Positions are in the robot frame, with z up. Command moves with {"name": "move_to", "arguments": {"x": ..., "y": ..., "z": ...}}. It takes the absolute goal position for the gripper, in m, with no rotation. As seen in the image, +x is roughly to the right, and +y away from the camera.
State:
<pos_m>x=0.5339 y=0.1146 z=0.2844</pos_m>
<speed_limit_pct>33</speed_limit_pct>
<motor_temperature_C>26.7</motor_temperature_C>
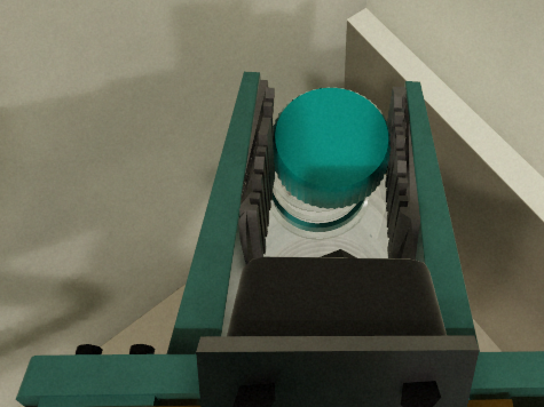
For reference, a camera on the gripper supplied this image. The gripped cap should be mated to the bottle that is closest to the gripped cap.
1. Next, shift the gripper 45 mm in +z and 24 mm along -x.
{"name": "move_to", "arguments": {"x": 0.5099, "y": 0.1146, "z": 0.3294}}
